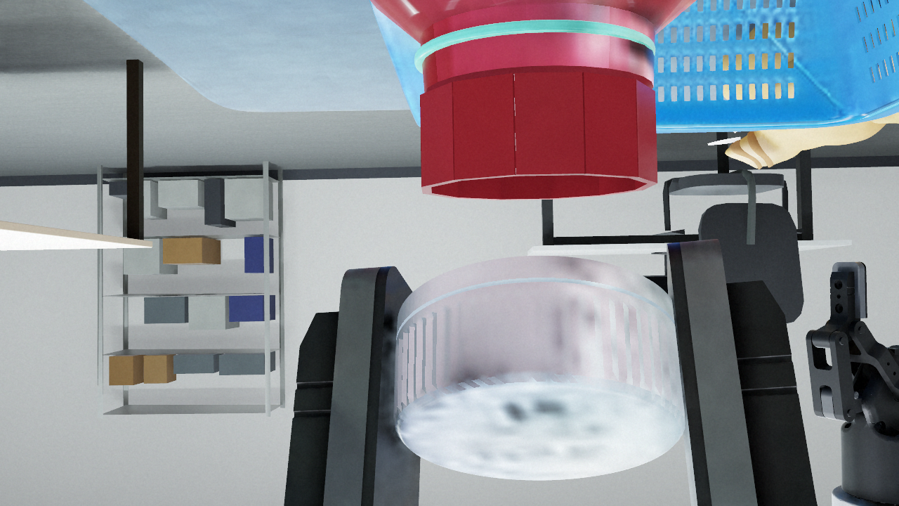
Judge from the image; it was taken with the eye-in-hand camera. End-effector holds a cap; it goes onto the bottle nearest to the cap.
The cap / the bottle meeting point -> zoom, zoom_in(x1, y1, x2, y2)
zoom_in(320, 0, 770, 450)
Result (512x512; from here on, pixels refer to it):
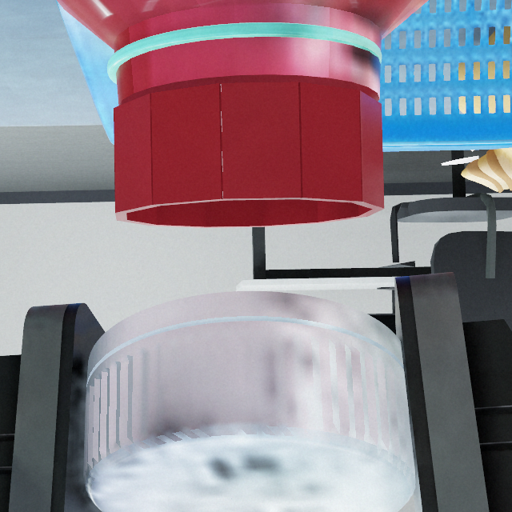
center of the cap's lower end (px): [245, 372]
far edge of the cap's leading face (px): [247, 436]
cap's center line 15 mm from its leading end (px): [248, 485]
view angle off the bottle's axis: 84°
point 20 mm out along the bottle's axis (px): [249, 371]
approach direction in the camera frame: [-0.02, -1.00, 0.04]
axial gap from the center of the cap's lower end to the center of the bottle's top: 20 mm
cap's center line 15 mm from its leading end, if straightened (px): [247, 491]
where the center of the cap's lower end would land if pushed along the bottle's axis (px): [242, 214]

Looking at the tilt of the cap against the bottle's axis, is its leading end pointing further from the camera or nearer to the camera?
further

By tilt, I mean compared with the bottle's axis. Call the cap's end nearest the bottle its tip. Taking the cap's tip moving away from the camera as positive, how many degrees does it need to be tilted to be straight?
-29°

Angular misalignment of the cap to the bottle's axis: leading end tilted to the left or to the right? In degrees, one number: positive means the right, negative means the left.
0

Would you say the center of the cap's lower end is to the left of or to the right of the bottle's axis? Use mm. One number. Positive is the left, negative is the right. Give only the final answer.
1

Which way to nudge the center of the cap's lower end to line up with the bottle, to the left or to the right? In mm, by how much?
right, 1 mm

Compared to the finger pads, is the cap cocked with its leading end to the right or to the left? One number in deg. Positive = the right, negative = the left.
-1
